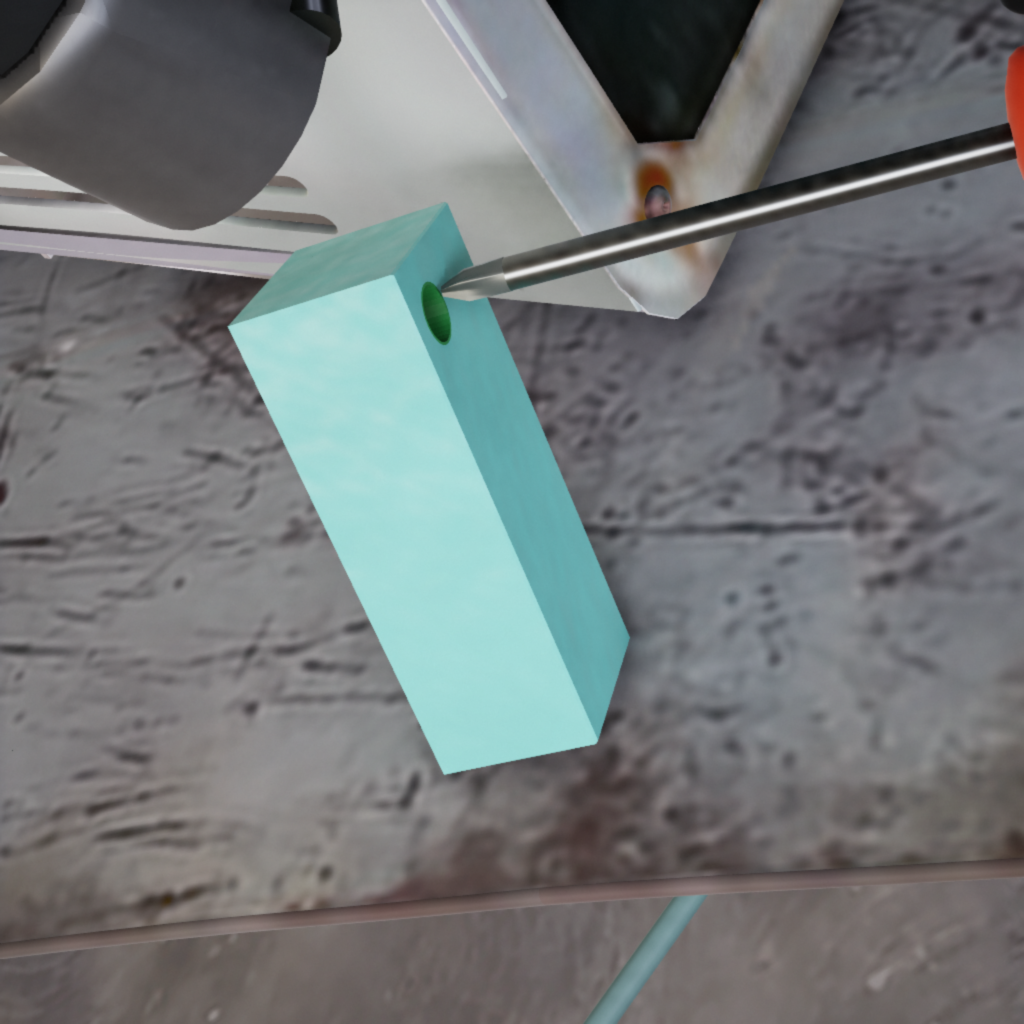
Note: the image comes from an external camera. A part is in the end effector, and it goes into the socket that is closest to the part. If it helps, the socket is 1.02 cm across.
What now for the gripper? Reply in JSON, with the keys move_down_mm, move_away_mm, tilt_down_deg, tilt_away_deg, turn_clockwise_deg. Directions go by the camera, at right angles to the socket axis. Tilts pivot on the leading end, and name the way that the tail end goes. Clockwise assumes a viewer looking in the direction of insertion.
{"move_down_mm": 3.3, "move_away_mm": -2.6, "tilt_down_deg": -2, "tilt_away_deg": -6, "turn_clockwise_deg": 0}
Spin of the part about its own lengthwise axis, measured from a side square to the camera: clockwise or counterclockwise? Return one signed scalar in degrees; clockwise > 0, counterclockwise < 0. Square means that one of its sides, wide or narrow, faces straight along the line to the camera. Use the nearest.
-29
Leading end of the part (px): x=442, y=291
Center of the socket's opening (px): x=436, y=313
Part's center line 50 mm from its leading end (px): x=725, y=216
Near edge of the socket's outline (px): x=425, y=316
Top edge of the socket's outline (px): x=427, y=284
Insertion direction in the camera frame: [-0.90, 0.23, 0.36]
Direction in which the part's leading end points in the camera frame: [-0.94, 0.22, 0.26]
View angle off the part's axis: 75°
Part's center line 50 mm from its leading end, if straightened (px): x=717, y=206
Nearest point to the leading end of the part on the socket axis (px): x=442, y=311
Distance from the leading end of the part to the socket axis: 4.2 mm
